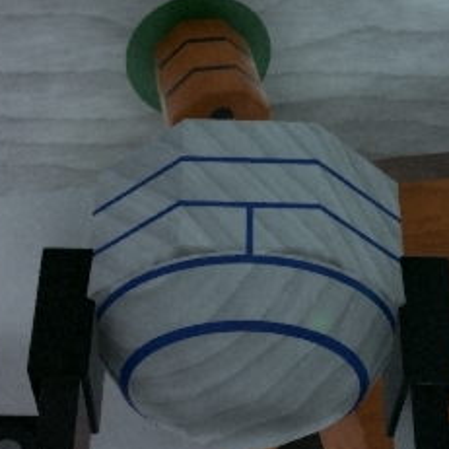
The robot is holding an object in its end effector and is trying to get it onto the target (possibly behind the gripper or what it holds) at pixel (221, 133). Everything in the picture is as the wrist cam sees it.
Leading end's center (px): (246, 214)
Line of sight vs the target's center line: 38 degrees
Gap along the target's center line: 24.6 mm
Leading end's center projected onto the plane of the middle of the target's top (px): (216, 107)
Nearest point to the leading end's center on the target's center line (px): (251, 240)
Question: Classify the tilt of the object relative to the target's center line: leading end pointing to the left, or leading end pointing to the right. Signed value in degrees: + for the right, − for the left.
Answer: 13
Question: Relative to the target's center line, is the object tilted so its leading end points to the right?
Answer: Yes
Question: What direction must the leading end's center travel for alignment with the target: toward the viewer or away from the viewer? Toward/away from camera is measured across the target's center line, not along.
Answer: Away
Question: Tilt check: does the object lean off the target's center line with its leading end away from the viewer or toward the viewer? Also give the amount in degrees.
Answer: Toward, 10 degrees
